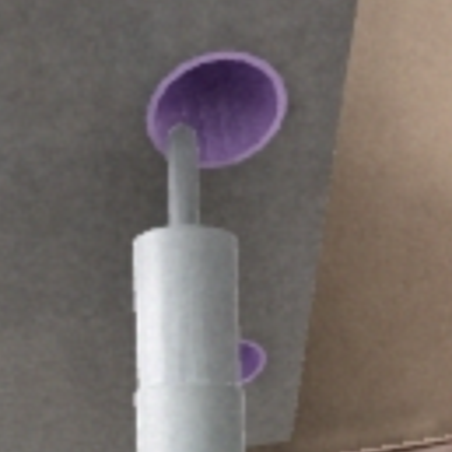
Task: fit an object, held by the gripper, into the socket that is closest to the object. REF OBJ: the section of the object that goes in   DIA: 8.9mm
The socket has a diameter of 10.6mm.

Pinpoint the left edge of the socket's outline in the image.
(155, 129)

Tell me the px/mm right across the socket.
11.9

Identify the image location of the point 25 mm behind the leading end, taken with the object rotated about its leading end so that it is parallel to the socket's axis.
(227, 390)

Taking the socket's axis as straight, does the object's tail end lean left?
Yes

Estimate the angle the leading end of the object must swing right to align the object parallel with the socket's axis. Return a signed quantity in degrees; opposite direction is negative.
-9

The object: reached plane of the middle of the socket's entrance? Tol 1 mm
Yes

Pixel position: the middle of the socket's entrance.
(216, 114)

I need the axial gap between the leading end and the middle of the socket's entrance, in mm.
0 mm

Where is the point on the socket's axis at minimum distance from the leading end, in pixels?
(216, 116)

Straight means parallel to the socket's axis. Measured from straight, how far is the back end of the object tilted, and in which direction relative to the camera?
20°, away from the camera

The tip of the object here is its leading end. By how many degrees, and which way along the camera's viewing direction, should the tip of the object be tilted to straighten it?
20° away from the camera

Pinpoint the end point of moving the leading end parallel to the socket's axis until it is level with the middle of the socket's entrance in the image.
(181, 122)
